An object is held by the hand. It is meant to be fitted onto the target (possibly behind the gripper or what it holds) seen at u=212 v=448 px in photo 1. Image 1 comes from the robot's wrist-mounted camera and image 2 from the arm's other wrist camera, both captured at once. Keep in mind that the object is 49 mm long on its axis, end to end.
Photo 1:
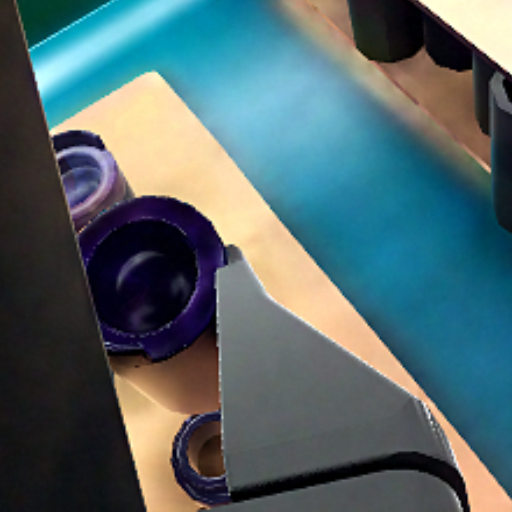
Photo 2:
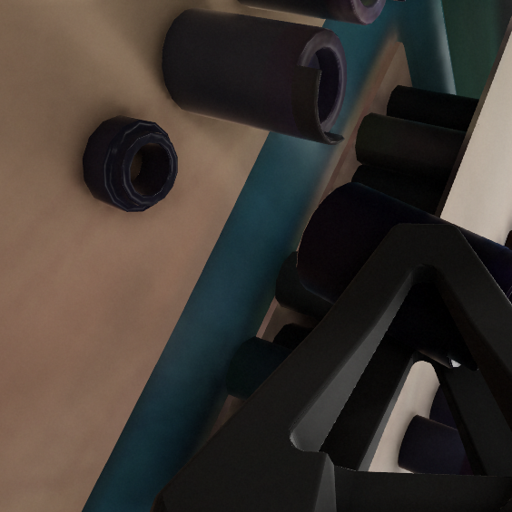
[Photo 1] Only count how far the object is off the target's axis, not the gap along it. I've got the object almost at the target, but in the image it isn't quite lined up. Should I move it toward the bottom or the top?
bottom

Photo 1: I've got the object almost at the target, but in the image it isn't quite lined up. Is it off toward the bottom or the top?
top

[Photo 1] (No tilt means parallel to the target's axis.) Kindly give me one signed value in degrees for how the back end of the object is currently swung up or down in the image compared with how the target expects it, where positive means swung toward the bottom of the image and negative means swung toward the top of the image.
+10°

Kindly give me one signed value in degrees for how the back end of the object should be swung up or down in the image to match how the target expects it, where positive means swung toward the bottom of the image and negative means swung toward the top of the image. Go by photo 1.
-10°

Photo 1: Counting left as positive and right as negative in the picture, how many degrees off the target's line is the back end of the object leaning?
-3°

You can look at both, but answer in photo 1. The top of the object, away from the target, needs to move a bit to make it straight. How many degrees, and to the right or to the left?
3° to the left

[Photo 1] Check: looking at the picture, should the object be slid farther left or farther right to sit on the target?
Farther left

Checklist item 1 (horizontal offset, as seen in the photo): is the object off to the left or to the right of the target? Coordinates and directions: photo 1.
Right

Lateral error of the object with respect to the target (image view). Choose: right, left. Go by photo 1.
Right
